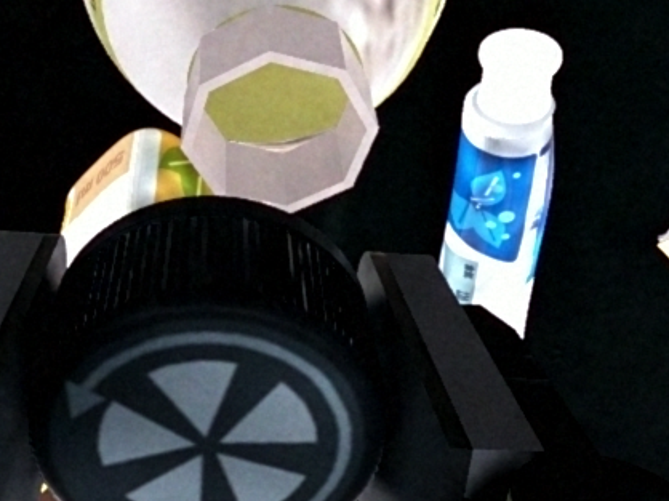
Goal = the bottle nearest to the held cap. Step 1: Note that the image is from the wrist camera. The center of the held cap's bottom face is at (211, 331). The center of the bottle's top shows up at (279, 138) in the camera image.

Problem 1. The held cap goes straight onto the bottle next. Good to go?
Not yet. Swing the held cap's rear end 10° away from the camera, pivoting on its leading end. Shift the held cap 8.1 mm right and 1.0 mm away from the camera. Then slide it straight on.

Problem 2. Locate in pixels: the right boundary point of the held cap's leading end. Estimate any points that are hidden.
(368, 328)

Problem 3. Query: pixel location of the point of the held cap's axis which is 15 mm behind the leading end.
(208, 436)

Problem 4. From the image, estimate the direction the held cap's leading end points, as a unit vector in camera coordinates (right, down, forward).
[-0.03, -0.51, 0.86]

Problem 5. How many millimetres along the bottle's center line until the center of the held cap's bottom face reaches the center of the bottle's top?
35.2 mm

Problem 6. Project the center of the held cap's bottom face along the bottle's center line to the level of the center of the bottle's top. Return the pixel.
(217, 133)

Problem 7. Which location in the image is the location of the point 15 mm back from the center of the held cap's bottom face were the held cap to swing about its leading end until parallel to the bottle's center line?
(208, 455)
